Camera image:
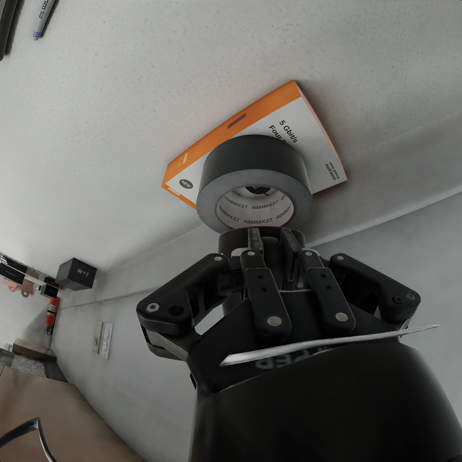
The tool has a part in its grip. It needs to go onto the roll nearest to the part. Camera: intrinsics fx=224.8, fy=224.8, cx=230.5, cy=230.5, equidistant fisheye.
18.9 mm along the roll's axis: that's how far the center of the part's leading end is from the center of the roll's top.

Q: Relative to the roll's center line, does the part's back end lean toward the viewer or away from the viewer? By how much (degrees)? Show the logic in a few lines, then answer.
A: If it were straight, the part would be seen about 61° from end-on
It's seen about 75° from end-on
Its back end leans 75 - 61 = 14° away from the viewer, so its leading end points toward the viewer
So: 14 degrees away
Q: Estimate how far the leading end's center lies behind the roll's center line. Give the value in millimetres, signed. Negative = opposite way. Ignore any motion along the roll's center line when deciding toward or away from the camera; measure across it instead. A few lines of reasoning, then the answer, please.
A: Leading end at (261, 238), roll at (255, 212)
Gap along the axis ≈ 18.9 mm
Pushed straight on, it lands at (261, 223)
Its miss has a component of 11.3 px away from the viewer
Scale that way ≈ 0.55 px/mm
Offset = 11.3 / 0.55 = 20.5 mm
So: 20.5
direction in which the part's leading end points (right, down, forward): [0.02, -0.96, 0.29]
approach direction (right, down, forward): [0.05, -0.85, 0.52]
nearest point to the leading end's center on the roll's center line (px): (255, 228)
